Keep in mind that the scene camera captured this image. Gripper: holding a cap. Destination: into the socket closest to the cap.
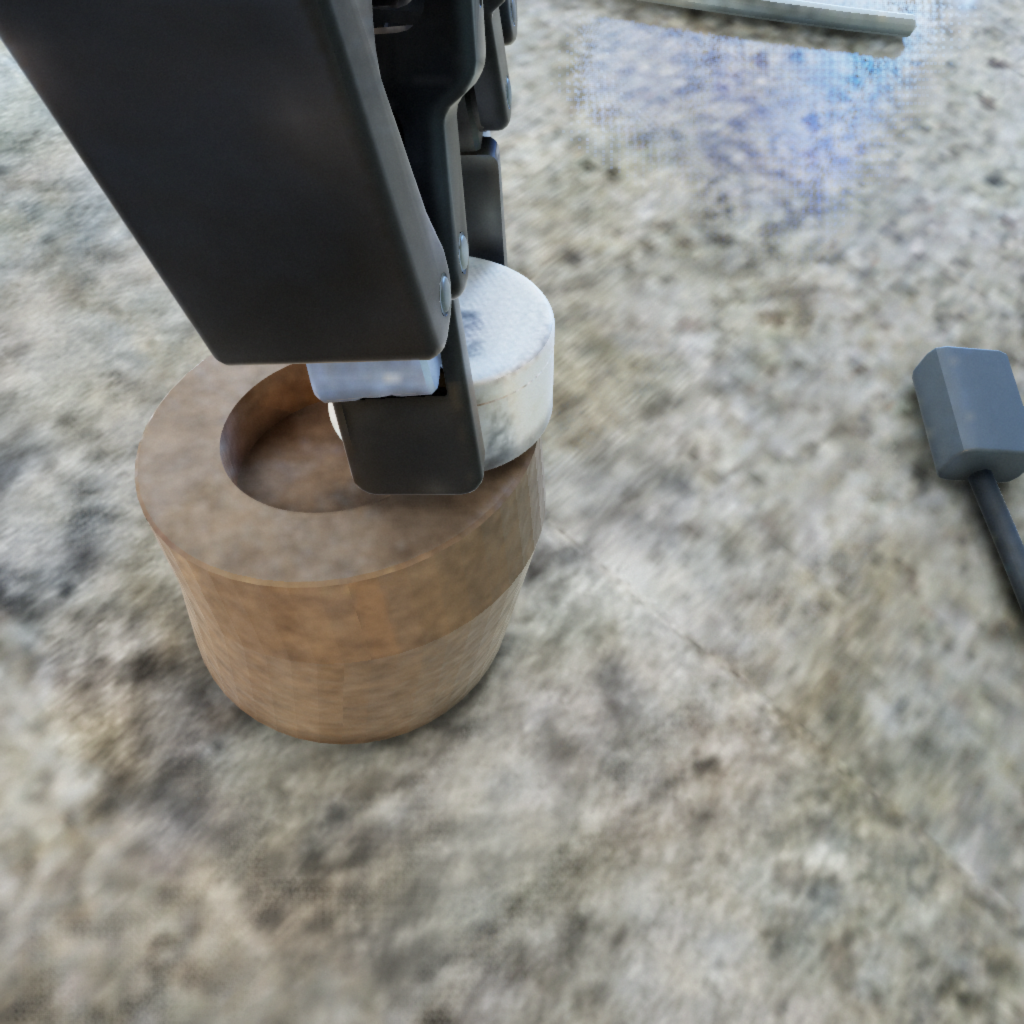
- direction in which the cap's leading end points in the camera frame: [-0.03, 0.69, 0.72]
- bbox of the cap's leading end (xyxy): [329, 334, 552, 478]
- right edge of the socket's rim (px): (452, 401)
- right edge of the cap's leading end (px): (549, 387)

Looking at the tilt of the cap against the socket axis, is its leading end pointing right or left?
left

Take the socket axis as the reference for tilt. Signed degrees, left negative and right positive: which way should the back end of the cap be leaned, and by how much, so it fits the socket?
-6.2°
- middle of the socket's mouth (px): (337, 425)
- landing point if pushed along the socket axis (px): (442, 411)
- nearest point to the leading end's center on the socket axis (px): (334, 415)
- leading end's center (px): (441, 400)
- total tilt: 6.2°
